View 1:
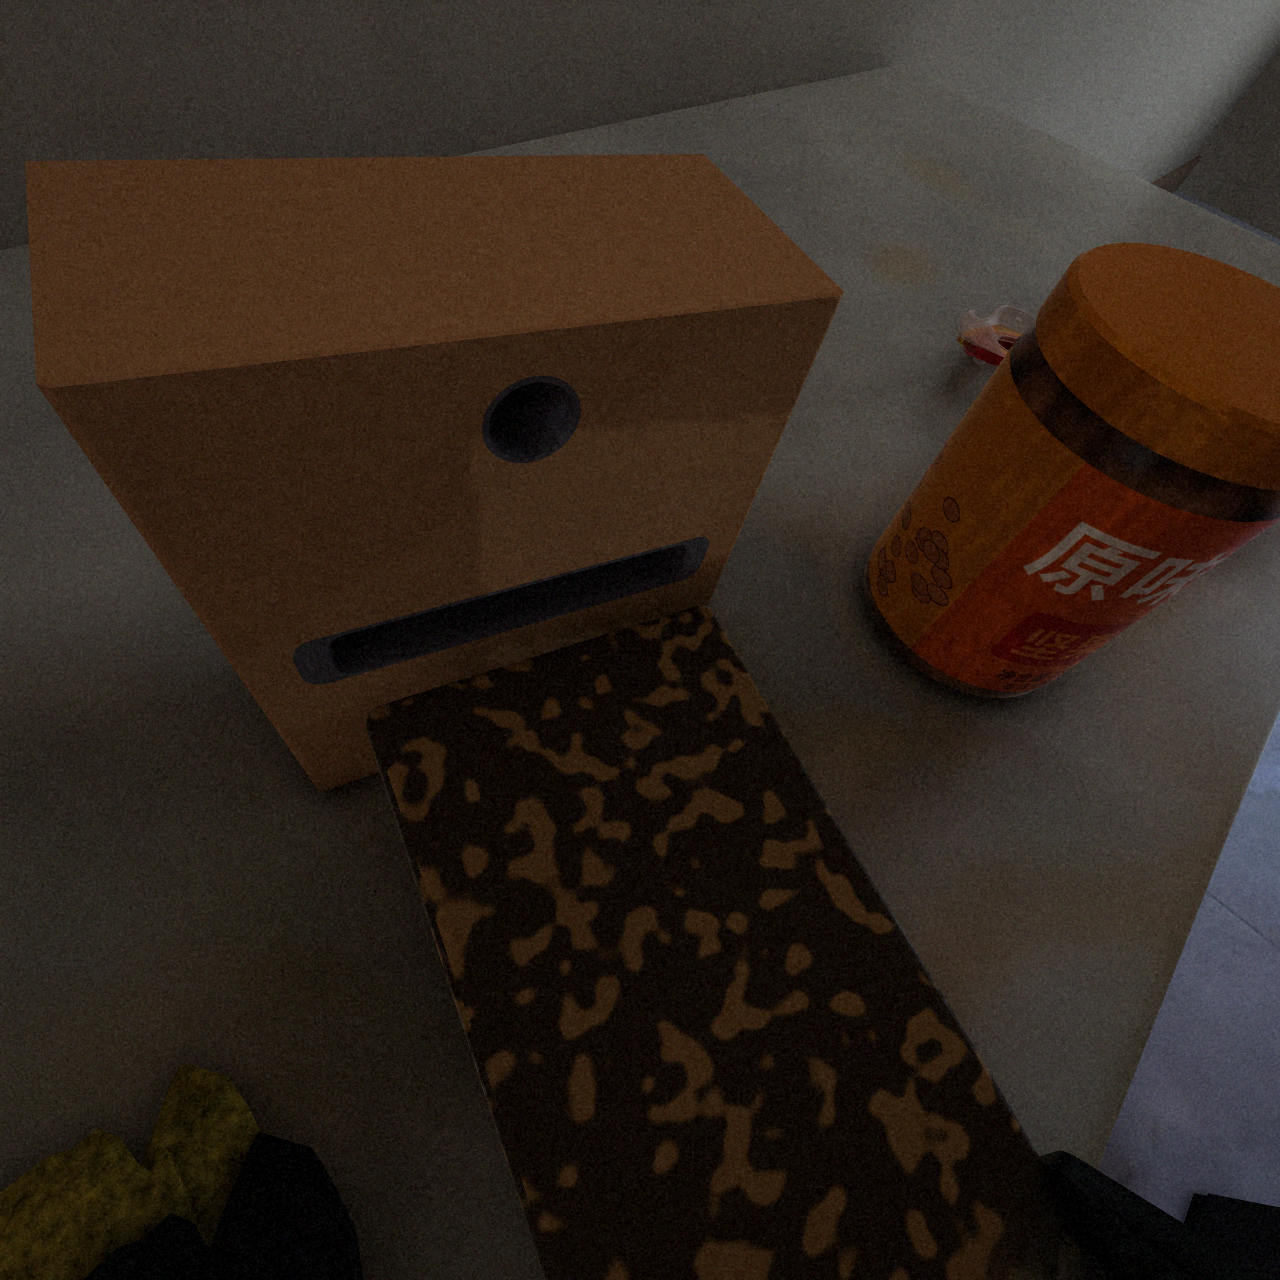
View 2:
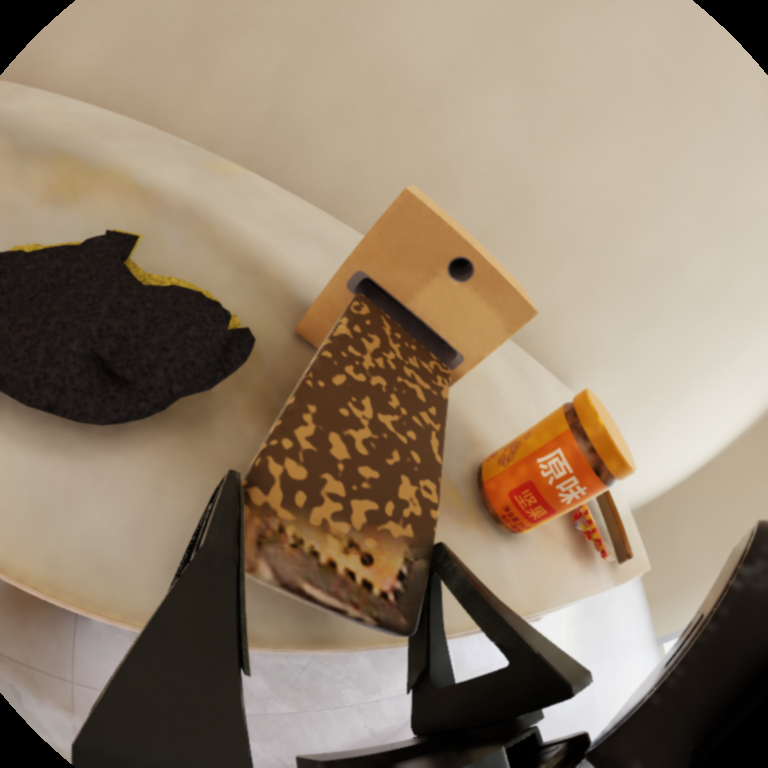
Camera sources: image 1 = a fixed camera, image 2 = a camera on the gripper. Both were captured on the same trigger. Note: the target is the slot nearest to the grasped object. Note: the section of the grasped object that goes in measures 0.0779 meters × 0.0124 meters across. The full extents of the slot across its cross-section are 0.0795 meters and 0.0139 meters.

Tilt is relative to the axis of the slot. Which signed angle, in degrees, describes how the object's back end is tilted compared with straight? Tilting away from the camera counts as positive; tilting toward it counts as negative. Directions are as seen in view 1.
+5°
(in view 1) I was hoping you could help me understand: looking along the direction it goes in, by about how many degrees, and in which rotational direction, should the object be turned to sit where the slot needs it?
2° counterclockwise
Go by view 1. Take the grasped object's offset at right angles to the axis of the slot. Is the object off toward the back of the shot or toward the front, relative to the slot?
Toward the back
